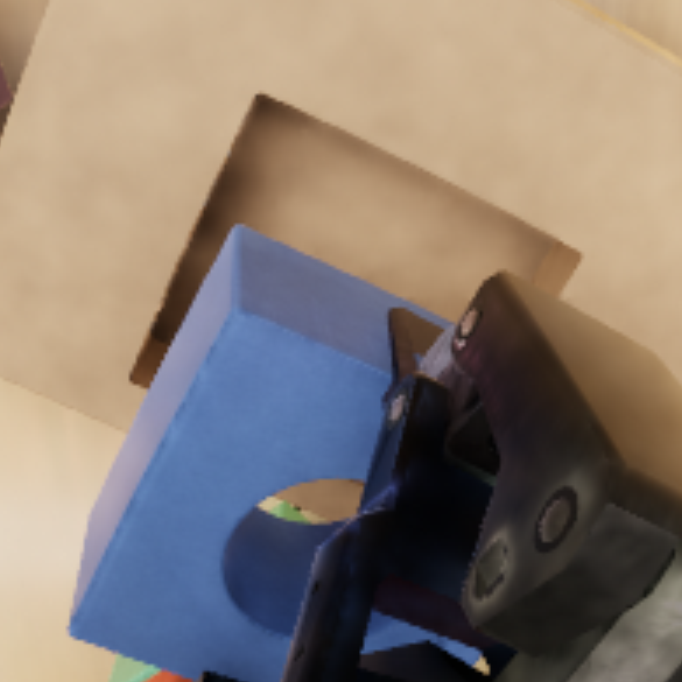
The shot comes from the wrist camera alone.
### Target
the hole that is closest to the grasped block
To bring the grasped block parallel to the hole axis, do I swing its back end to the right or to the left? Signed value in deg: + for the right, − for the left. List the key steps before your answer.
Leading end at [320, 449]
20 mm back along its center line: [327, 506]
If it were straight, that would be at [312, 506]
The difference has a component of 15.1 px to the right
At about 5.22 px/mm, that's 15.1 / 5.22 = 2.9 mm
Its back end leans asin(2.9 / 20) = 8° that way, so its leading end points to the left
Final answer: -8

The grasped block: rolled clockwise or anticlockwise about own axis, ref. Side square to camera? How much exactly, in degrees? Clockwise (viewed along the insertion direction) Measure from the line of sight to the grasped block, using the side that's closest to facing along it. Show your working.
Across its leading end, its midline runs from [152, 380] to [472, 510]
Square to the camera, that would run from [141, 470] to [500, 428]
So it's rolled about 34° clockwise
Final answer: Clockwise, 34°

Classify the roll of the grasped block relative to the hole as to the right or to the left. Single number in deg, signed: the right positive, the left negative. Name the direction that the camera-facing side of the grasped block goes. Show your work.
Across its leading end, its midline runs from [152, 380] to [472, 510]
Matched to the hole, that would run from [149, 387] to [476, 505]
So it's rolled about 3° to the right
Final answer: +3

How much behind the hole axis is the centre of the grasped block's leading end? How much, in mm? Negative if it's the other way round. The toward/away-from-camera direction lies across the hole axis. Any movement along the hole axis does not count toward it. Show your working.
Leading end at [320, 449], hole at [344, 319]
Gap along the axis ≈ 24.9 mm
Pushed straight in, it lands at [329, 389]
Its miss has a component of 71.3 px away from the viewer
Scale that way ≈ 3.92 px/mm
Offset = 71.3 / 3.92 = 18.2 mm
Final answer: +18.2

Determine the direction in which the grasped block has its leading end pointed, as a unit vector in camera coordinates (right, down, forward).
[-0.07, -0.56, 0.82]

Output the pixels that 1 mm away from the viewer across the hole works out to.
4.1

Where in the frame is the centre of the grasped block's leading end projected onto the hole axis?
[337, 374]
